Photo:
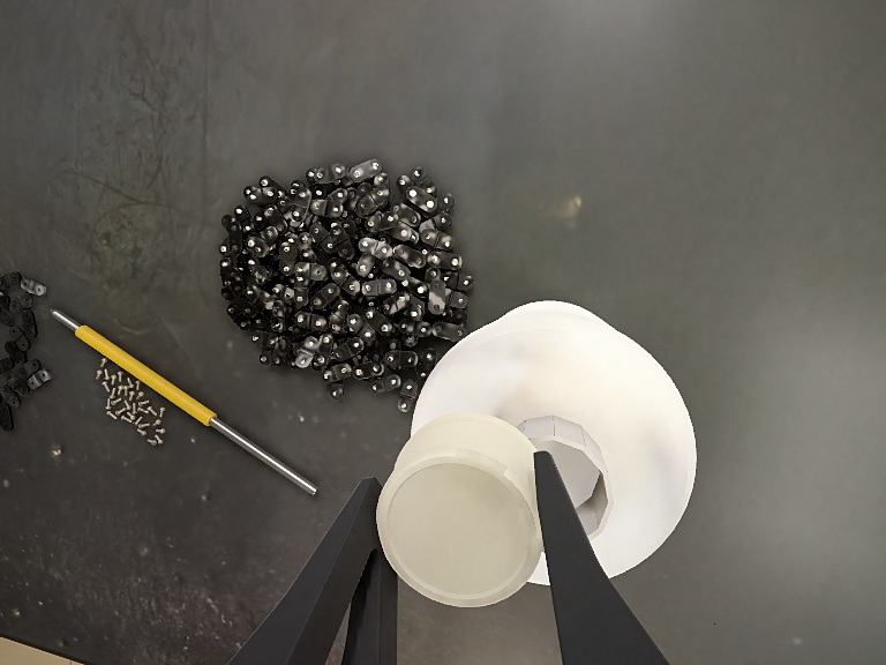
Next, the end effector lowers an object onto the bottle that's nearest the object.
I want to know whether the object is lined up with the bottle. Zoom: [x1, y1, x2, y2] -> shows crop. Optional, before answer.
[310, 255, 720, 665]
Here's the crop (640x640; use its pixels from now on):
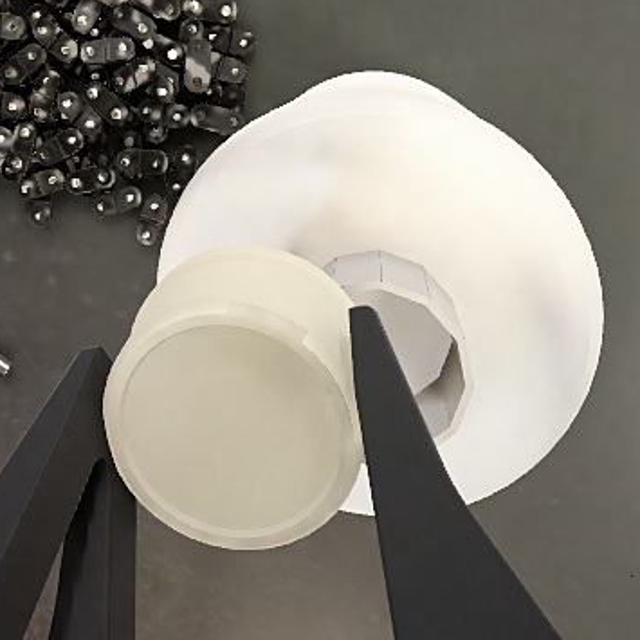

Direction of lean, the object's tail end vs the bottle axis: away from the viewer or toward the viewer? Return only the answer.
away

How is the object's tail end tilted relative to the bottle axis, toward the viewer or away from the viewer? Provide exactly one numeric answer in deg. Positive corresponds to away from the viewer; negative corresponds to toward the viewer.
2

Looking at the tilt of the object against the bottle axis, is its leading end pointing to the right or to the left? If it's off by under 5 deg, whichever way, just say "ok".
ok
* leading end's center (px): x=251, y=357
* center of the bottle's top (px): x=374, y=373
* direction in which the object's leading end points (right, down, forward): [0.19, -0.12, 0.98]
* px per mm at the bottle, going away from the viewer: 5.7
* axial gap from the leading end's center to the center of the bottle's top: 0.004 m
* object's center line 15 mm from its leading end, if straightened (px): x=237, y=395
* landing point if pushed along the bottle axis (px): x=255, y=348
